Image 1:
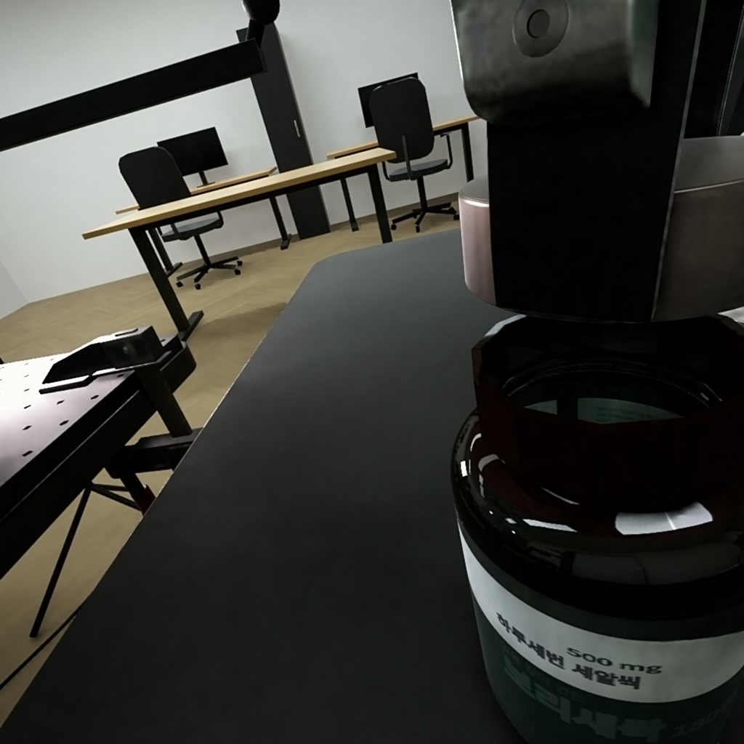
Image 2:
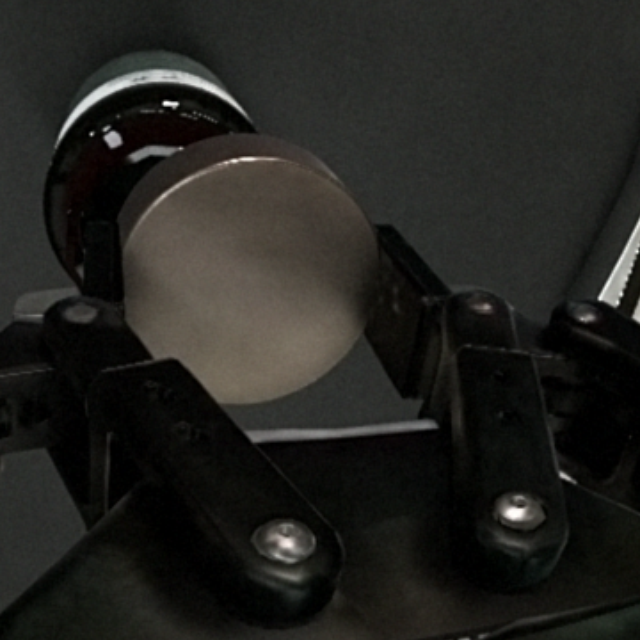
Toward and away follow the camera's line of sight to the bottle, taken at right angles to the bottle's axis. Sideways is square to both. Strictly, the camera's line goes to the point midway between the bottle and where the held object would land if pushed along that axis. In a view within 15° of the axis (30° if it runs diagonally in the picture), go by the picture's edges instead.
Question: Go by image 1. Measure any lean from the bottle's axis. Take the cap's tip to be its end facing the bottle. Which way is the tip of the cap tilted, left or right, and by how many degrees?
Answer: Left, 3 degrees
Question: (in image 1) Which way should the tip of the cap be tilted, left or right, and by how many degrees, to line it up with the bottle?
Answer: Right, 3 degrees
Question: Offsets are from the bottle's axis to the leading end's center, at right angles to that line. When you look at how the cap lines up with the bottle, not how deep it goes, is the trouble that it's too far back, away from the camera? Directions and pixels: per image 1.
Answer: Yes
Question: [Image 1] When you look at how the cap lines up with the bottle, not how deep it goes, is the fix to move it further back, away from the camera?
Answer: No
